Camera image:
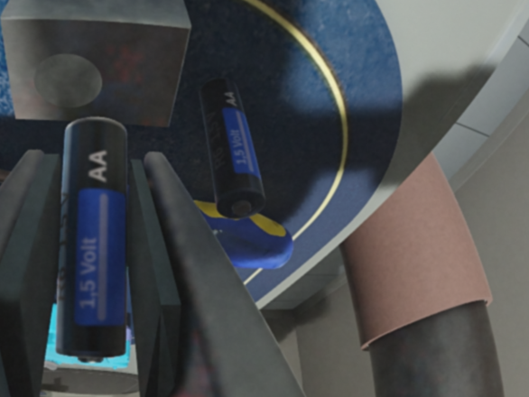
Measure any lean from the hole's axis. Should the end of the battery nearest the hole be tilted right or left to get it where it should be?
right
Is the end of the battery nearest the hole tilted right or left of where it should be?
left
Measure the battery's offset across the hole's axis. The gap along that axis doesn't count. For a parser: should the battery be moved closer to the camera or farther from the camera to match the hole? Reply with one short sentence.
It should be moved closer to the camera.
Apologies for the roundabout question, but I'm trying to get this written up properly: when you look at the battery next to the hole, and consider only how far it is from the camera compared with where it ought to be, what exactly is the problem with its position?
It's too far from the camera
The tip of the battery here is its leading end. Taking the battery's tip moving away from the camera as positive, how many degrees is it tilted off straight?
-17°
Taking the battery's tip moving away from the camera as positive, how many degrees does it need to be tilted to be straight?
17°
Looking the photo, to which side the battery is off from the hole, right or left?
Right
